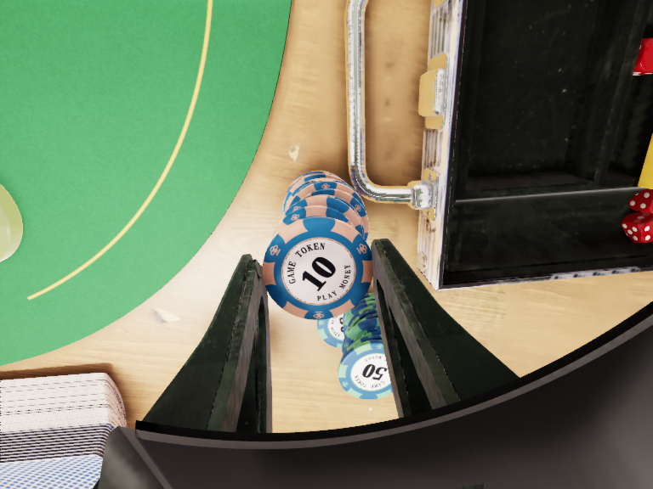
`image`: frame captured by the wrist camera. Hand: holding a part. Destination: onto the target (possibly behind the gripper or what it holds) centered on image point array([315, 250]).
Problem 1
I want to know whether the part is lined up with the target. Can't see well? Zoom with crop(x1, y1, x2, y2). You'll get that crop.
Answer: crop(210, 180, 430, 400)
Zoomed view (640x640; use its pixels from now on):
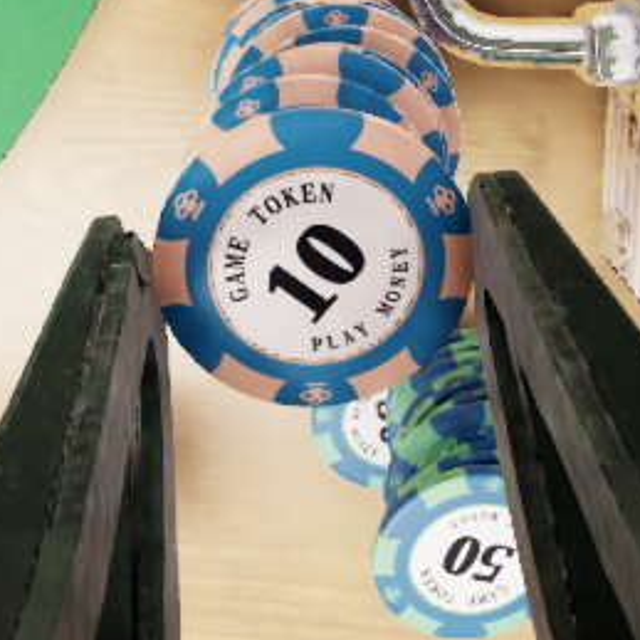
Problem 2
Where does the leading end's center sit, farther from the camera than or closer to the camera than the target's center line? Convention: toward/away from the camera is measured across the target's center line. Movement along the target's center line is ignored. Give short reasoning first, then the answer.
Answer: Leading end at [315, 258], target at [307, 205]
Gap along the axis ≈ 26.9 mm
Pushed straight on, it lands at [304, 181]
Its miss has a component of 23.6 px closer to the camera
Scale that way ≈ 6.08 px/mm
Offset = 23.6 / 6.08 = 3.9 mm
=> Closer
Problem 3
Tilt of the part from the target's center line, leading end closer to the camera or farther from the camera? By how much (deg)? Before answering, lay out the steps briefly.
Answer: Leading end at [315, 258]
10 mm back along its center line: [320, 294]
If it were straight, that would be at [320, 296]
The difference has a component of 2.0 px closer to the camera
At about 7.69 px/mm, that's 2.0 / 7.69 = 0.3 mm
Its rear end leans asin(0.3 / 10) = 2° that way, so its leading end points farther from the camera
=> 2° farther
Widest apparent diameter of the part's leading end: 318 px
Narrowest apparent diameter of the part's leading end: 289 px
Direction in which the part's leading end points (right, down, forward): [-0.08, -0.34, 0.94]
